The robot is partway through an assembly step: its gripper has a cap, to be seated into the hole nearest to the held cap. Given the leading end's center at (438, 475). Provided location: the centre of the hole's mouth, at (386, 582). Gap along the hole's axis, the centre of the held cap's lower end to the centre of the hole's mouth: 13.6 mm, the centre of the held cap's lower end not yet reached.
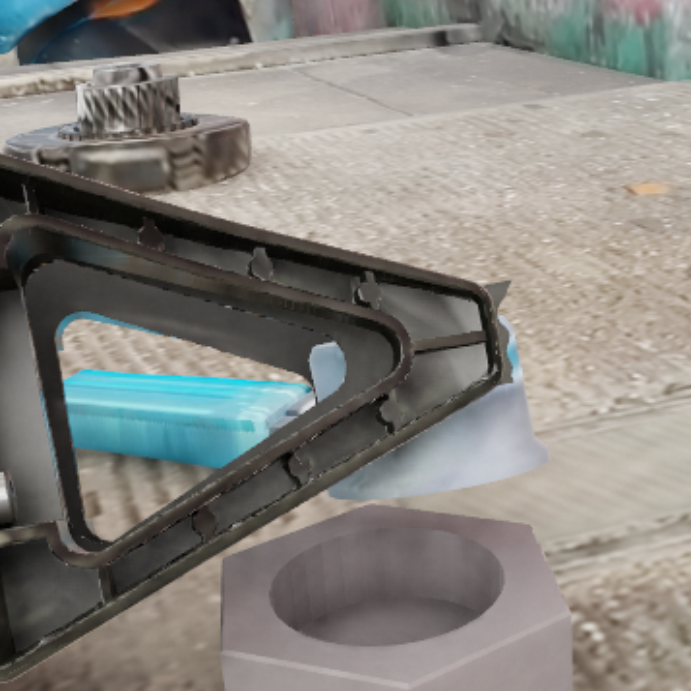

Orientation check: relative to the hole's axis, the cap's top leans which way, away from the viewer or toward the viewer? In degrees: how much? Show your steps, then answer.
If it were straight, the cap would be seen about 66° from end-on
It's seen about 82° from end-on
Its top leans 82 - 66 = 16° away from the viewer, so its leading end points toward the viewer
Answer: Away, 16°

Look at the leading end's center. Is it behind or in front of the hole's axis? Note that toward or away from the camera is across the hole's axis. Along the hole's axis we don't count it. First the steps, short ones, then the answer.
Leading end at (438, 475), hole at (386, 582)
Gap along the axis ≈ 13.6 mm
Pushed straight in, it lands at (443, 557)
Its miss has a component of 21.3 px away from the viewer
Scale that way ≈ 3.16 px/mm
Offset = 21.3 / 3.16 = 6.7 mm
Answer: Behind

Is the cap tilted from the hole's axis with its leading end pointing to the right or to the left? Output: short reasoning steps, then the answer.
Leading end at (438, 475)
10 mm back along its center line: (427, 407)
If it were straight, that would be at (435, 411)
The difference has a component of 6.4 px to the left
At about 6.93 px/mm, that's 6.4 / 6.93 = 0.9 mm
Its top leans asin(0.9 / 10) = 5° that way, so its leading end points to the right
Answer: Right

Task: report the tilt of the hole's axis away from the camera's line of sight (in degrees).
61°

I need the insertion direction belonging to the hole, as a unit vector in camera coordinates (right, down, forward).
[0.07, 0.89, 0.46]

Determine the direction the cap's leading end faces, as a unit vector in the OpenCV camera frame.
[0.16, 0.97, 0.19]
